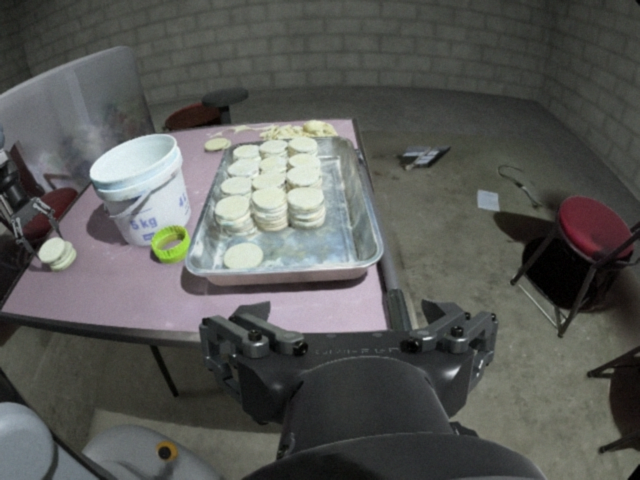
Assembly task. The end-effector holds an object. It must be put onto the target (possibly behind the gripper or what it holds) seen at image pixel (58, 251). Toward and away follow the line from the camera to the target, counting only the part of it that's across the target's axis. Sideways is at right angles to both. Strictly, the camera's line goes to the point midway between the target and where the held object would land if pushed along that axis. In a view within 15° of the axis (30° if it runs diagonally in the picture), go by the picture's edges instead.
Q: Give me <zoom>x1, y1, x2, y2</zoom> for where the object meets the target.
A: <zoom>10, 210, 110, 310</zoom>
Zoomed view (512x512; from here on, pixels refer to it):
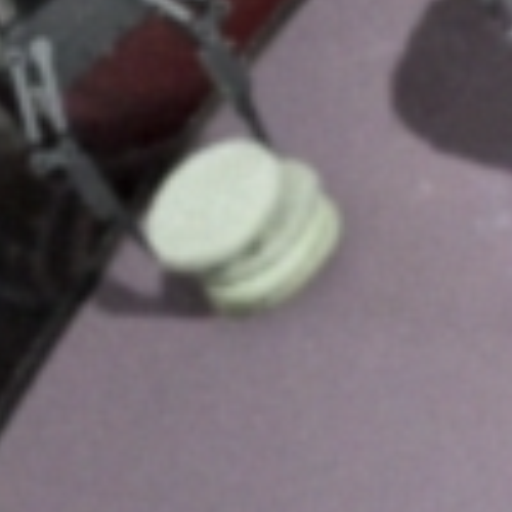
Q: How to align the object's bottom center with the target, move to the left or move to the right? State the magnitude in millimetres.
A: Can't tell exactly from this view: somewhere between 7 mm right and 18 mm right. A closer look or another angle would help.
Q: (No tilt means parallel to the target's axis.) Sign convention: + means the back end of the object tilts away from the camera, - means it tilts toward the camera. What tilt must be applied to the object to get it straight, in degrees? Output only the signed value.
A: +8.6
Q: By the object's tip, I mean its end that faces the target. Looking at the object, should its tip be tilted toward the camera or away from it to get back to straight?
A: toward
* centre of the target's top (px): (246, 212)
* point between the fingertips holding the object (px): (221, 215)
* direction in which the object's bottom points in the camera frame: [-0.08, 0.67, 0.74]
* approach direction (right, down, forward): [0.03, 0.74, 0.67]
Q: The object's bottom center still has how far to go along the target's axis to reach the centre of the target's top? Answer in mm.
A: Unclear from this far: roughly 0 to 31 mm. A closer look would settle it.
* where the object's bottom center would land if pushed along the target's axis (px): (227, 225)
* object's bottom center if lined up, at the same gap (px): (238, 197)
